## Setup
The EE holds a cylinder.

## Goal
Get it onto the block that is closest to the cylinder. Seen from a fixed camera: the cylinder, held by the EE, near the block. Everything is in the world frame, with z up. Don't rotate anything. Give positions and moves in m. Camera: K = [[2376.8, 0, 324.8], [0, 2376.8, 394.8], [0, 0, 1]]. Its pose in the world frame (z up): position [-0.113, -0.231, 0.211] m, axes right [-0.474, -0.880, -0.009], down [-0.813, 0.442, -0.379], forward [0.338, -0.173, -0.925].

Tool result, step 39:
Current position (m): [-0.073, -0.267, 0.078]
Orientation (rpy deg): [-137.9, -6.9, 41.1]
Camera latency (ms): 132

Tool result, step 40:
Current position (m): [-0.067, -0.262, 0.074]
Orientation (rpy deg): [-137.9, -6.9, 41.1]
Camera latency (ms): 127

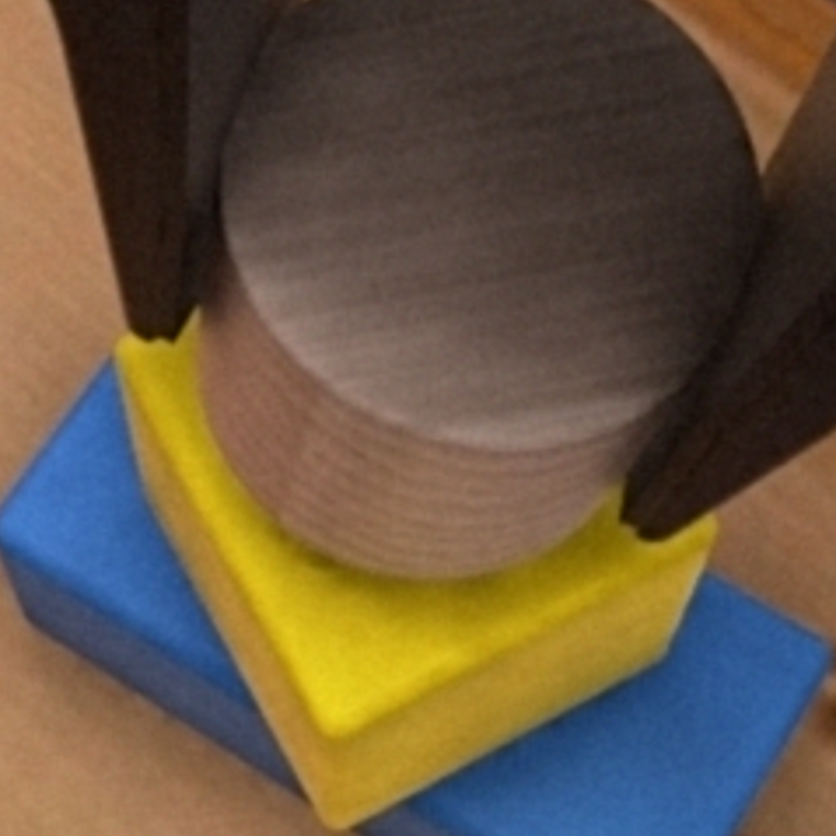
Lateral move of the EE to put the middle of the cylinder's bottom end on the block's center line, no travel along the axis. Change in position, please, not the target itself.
[-0.002, 0.002, 0.000]
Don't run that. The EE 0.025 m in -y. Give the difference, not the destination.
[0.000, -0.025, 0.000]
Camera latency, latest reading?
127 ms
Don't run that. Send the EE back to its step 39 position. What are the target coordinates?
[-0.073, -0.267, 0.078]
